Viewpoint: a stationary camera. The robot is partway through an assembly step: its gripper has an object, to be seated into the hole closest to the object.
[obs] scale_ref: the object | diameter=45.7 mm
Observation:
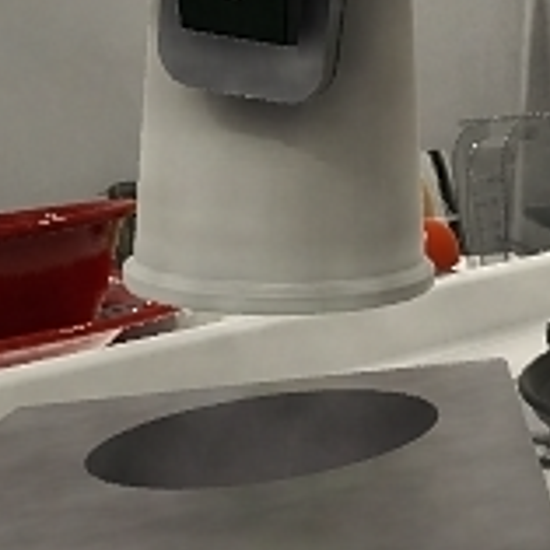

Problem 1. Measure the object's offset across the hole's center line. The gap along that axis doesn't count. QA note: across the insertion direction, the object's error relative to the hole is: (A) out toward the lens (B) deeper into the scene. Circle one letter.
B
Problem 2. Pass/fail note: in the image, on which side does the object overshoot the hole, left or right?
Right
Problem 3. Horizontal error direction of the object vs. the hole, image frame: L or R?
R
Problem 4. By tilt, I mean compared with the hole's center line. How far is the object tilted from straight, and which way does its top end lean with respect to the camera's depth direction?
5.3 degrees, top end toward the camera
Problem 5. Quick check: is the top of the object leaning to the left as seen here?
No.
